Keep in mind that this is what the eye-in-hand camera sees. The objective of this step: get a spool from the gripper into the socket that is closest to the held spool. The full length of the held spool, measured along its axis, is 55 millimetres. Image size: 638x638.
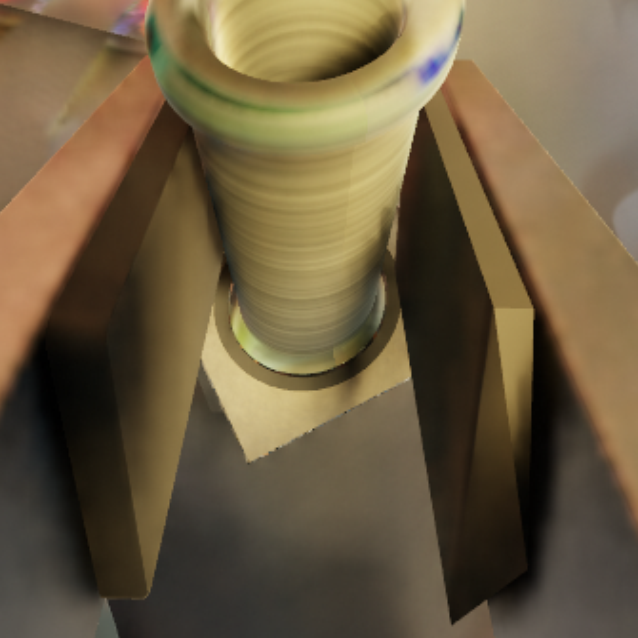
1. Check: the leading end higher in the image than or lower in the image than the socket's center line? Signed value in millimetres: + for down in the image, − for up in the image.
0.0
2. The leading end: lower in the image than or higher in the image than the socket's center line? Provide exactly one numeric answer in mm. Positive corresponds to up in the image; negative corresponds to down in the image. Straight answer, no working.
0.0
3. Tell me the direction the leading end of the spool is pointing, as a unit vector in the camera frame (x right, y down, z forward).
[0.03, 0.46, 0.89]
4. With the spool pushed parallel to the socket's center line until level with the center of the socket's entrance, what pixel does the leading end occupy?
(305, 299)
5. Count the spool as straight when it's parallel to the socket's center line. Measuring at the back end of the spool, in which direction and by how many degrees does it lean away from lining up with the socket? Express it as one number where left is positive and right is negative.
+5°
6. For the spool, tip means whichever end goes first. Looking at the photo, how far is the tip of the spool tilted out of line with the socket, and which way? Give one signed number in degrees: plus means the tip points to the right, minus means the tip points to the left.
5°
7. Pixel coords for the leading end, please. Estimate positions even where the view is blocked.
(307, 299)
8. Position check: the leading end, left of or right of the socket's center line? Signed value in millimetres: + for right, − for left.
-0.5
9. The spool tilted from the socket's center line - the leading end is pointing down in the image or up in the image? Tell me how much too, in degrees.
Down, 18 deg
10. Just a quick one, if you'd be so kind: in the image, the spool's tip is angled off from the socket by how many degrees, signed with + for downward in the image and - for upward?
+18°
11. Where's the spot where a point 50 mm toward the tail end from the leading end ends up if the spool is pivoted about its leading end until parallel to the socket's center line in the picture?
(356, 301)
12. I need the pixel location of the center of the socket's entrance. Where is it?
(308, 299)
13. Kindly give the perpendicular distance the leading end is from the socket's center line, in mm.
0.5 mm
